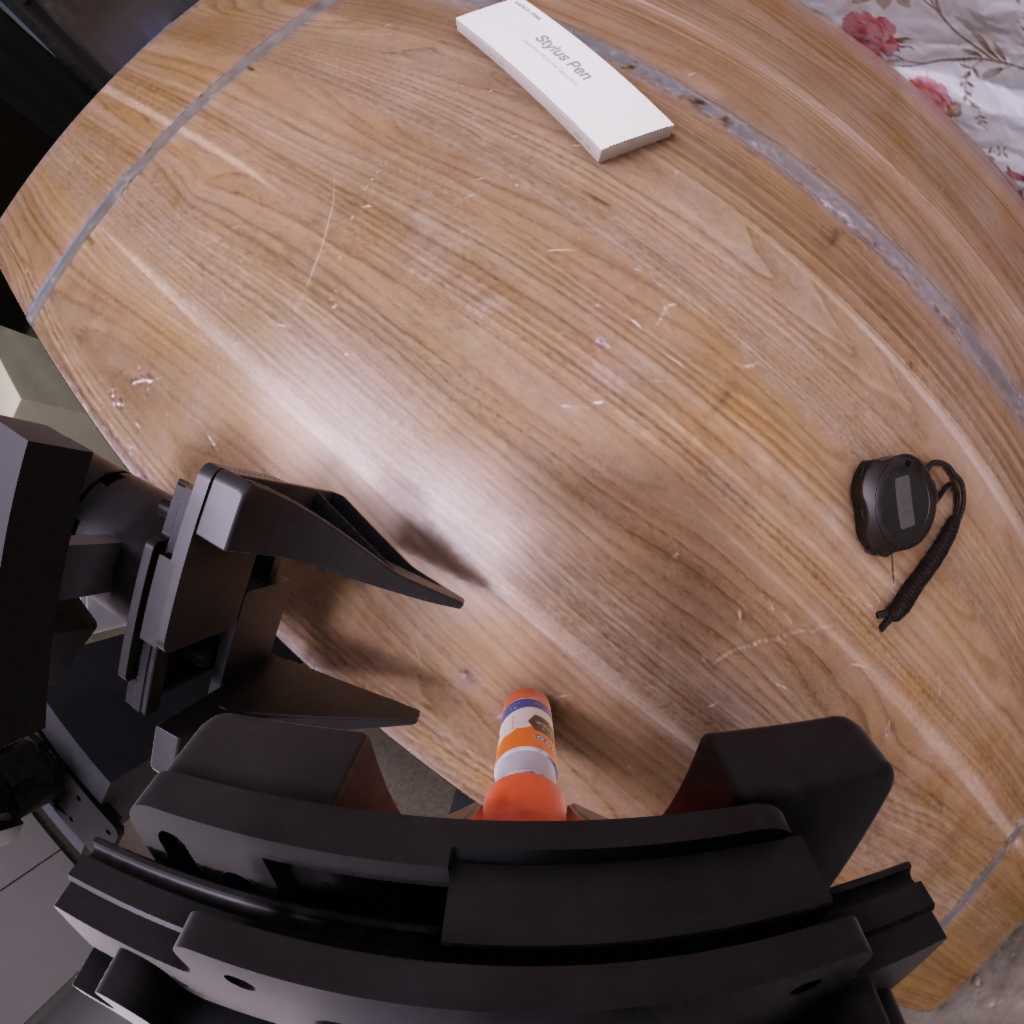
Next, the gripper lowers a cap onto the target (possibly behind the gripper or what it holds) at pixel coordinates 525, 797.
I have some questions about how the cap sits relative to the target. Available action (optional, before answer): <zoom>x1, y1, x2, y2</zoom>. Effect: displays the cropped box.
<zoom>430, 670, 610, 850</zoom>
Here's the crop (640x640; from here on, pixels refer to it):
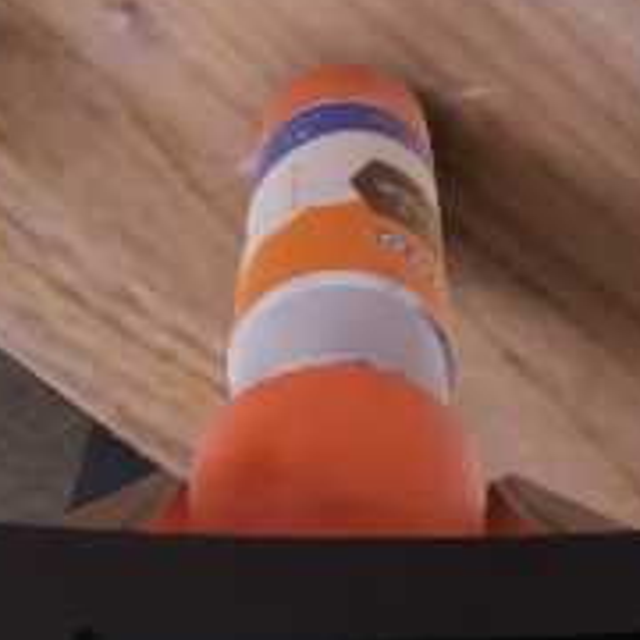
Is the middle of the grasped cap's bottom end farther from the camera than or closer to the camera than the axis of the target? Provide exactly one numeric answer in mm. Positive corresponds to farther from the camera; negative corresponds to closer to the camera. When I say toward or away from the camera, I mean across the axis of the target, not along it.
-11.0
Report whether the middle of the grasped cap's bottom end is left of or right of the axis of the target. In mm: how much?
left, 0.4 mm
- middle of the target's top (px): (339, 452)
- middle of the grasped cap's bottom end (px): (334, 484)
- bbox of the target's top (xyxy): [225, 357, 452, 541]
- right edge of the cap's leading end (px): (478, 483)
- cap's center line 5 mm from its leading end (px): (334, 510)
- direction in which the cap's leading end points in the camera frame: [0.02, 0.03, 1.00]
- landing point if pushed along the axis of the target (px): (337, 366)
